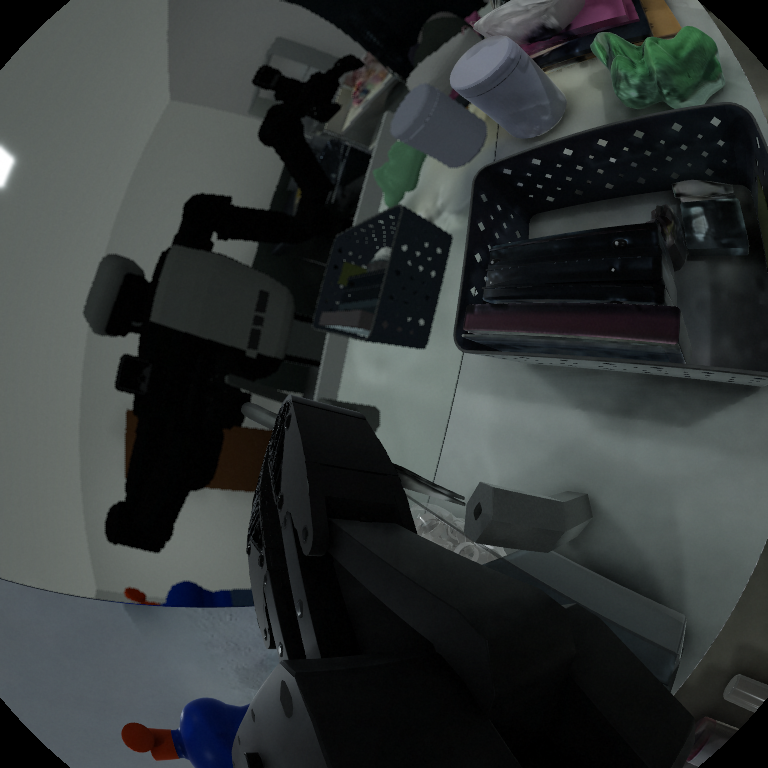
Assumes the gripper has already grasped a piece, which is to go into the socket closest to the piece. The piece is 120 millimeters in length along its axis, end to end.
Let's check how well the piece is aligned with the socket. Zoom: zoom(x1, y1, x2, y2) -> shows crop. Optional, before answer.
zoom(430, 450, 530, 550)
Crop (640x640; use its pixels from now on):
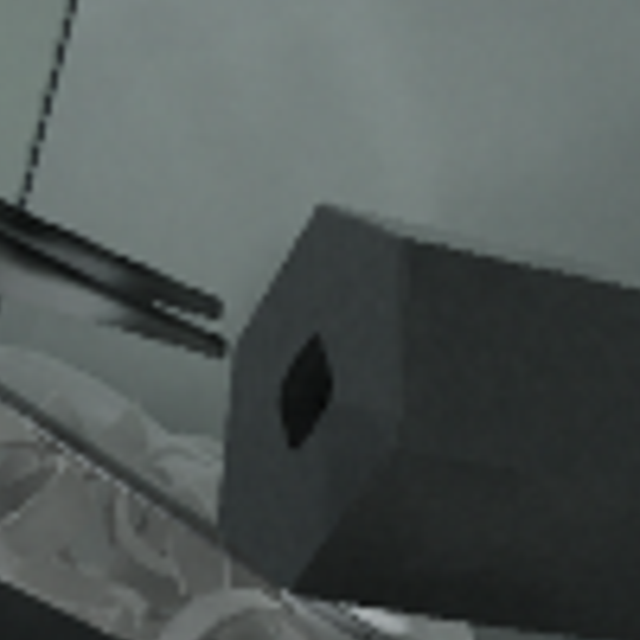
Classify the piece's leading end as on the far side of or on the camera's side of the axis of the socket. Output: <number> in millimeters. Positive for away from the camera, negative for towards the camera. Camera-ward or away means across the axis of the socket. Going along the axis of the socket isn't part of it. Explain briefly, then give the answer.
Leading end at (222,329), socket at (305,392)
Gap along the axis ≈ 9.7 mm
Pushed straight in, it lands at (328,352)
Its miss has a component of 13.5 px towards the camera
Scale that way ≈ 5.24 px/mm
Offset = 13.5 / 5.24 = 2.6 mm
Final answer: -2.6
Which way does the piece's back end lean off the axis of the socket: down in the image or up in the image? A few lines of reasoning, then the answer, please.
Leading end at (222,329)
10 mm back along its center line: (112,289)
If it were straight, that would be at (108,303)
The difference has a component of 15.2 px up in the image
At about 12.67 px/mm, that's 15.2 / 12.67 = 1.2 mm
Its back end leans asin(1.2 / 10) = 7° that way, so its leading end points down in the image
Final answer: up
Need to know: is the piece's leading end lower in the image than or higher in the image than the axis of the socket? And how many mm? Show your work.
Leading end at (222,329), socket at (305,392)
Gap along the axis ≈ 9.7 mm
Pushed straight in, it lands at (328,352)
Its miss has a component of 44.0 px up in the image
Scale that way ≈ 12.18 px/mm
Offset = 44.0 / 12.18 = 3.6 mm
Final answer: higher, 3.6 mm
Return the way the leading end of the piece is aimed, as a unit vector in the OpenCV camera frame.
[0.91, 0.40, 0.05]
